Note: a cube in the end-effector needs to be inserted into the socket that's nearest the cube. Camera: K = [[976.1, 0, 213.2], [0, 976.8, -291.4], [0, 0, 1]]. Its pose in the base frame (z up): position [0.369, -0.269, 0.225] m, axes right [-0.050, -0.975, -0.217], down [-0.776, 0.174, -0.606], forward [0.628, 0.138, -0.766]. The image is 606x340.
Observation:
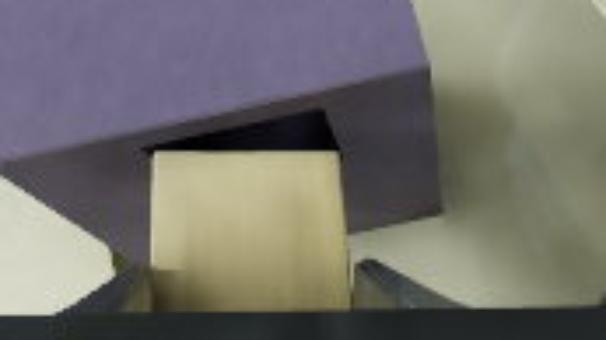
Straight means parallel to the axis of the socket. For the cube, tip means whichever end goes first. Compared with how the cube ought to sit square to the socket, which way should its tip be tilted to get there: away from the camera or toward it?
Toward it

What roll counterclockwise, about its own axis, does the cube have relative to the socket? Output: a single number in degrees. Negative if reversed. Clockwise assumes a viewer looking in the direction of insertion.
-12

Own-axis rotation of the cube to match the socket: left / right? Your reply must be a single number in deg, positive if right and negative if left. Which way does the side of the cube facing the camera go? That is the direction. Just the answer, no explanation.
-12

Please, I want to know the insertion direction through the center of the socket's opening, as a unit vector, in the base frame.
[0.99, 0.10, 0.00]

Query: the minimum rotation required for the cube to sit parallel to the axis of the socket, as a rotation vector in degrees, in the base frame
[1, -5, 7]

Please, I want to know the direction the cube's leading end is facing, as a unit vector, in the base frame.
[1.00, -0.03, -0.09]

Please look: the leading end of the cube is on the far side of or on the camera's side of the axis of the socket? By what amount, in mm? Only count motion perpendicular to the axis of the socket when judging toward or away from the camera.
Camera's side, 2 mm

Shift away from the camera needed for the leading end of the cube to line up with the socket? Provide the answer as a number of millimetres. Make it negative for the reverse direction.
2

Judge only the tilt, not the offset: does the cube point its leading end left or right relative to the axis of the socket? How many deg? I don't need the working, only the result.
Right, 8°

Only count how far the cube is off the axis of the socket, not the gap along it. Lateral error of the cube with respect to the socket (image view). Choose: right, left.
Left

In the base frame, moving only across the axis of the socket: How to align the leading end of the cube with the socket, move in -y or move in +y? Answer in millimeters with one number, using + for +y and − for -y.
-1

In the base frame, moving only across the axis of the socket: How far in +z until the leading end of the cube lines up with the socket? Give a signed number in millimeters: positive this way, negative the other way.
-2

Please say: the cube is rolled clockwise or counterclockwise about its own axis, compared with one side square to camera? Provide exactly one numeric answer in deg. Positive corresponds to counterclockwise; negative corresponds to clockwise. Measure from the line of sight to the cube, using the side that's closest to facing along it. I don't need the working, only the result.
-2
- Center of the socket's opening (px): (248, 153)
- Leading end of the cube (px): (244, 183)
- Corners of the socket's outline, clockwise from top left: (140, 147), (323, 107), (343, 158), (185, 193)
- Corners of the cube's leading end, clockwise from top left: (153, 150), (340, 149), (323, 213), (161, 213)
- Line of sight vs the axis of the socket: 75°
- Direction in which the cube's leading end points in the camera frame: [0.00, -0.72, 0.69]
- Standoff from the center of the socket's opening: 5 mm
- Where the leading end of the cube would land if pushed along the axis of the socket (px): (239, 152)
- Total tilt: 9°
